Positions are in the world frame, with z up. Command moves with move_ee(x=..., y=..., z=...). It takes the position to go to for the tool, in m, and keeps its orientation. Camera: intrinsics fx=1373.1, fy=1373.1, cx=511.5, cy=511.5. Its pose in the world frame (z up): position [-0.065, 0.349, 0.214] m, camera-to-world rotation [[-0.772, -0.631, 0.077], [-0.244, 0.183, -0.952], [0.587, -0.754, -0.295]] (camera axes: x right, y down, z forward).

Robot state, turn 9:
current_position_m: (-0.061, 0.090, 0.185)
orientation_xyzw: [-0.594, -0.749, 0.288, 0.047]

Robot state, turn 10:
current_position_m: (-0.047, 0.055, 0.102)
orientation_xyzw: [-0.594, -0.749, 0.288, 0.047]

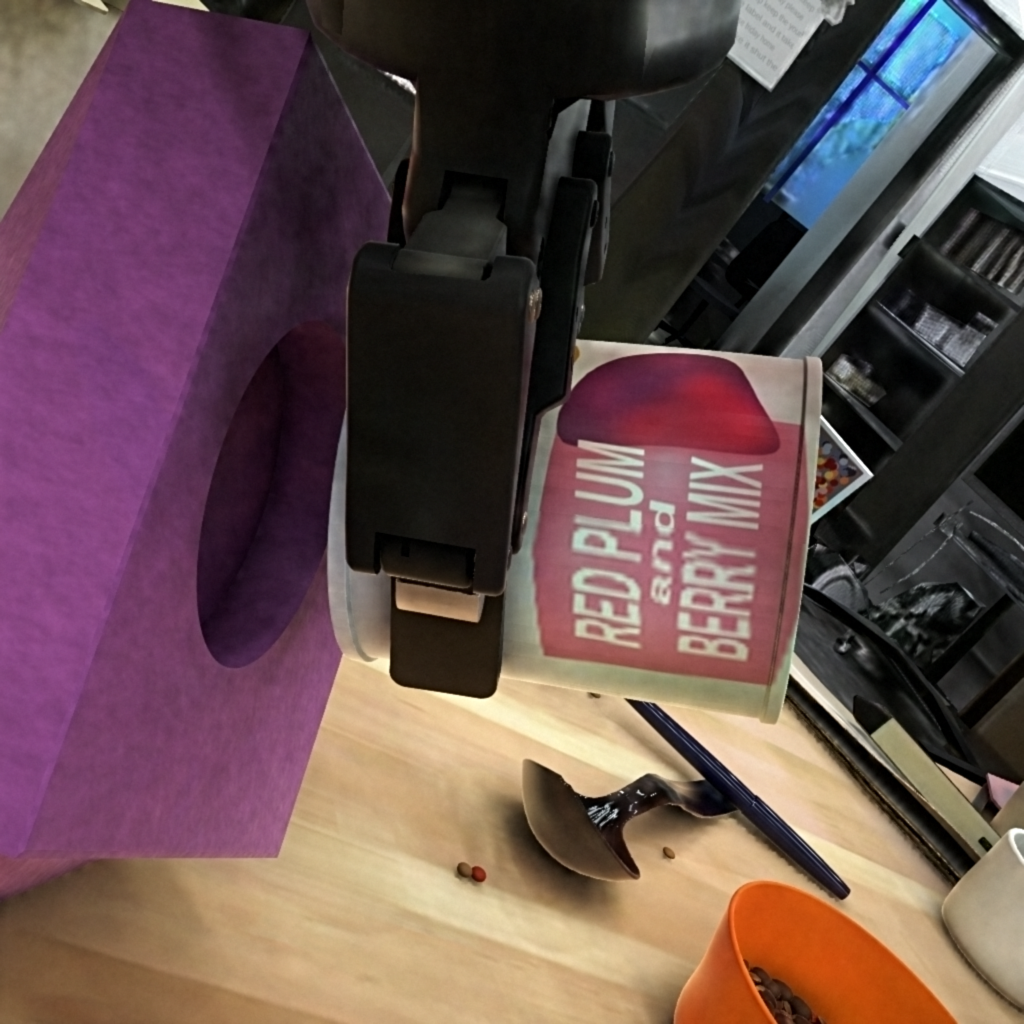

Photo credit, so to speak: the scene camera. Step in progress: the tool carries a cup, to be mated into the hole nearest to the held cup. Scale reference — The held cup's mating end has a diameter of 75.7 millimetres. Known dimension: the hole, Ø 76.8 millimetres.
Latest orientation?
[-0.594, -0.749, 0.288, 0.047]

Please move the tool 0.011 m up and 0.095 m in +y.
move_ee(x=-0.047, y=0.150, z=0.113)

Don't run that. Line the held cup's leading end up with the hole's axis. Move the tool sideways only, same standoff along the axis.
move_ee(x=-0.049, y=0.067, z=0.099)

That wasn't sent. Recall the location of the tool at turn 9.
(-0.061, 0.090, 0.185)
